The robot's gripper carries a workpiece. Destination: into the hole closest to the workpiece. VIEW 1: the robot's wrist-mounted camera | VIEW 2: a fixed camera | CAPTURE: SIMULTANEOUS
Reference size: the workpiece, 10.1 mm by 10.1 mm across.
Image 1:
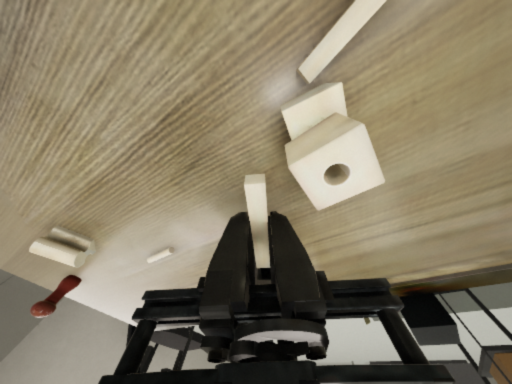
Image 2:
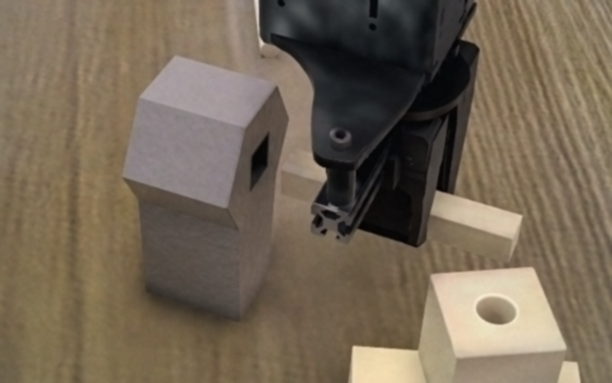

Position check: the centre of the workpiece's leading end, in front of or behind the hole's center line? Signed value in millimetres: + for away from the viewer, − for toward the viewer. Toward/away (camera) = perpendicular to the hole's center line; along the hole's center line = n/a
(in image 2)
3.0
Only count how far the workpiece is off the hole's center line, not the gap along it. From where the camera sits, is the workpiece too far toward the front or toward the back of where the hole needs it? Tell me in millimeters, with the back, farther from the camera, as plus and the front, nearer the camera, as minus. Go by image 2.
+3.0 mm
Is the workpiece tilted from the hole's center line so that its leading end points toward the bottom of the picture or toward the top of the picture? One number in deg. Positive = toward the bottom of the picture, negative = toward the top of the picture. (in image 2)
0
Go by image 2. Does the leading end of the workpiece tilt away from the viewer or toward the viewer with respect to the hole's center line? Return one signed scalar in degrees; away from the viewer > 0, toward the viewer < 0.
1
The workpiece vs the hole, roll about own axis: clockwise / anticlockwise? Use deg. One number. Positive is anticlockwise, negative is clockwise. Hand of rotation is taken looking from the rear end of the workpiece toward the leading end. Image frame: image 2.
4
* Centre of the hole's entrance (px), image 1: [266, 270]
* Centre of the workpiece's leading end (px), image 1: [263, 261]
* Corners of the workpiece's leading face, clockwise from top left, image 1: [256, 255], [270, 255], [270, 267], [256, 268]
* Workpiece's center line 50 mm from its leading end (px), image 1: [257, 208]
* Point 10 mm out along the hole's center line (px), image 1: [265, 262]
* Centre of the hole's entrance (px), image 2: [259, 161]
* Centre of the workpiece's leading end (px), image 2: [287, 171]
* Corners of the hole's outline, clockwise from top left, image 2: [268, 134], [266, 165], [251, 188], [252, 156]
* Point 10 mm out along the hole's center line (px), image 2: [291, 170]
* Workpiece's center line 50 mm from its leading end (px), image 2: [450, 220]
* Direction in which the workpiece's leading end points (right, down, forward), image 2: [-0.92, -0.28, 0.27]
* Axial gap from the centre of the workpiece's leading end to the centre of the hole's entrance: 8.0 mm
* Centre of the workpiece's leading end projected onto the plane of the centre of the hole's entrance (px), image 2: [262, 163]
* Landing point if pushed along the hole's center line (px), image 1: [264, 267]
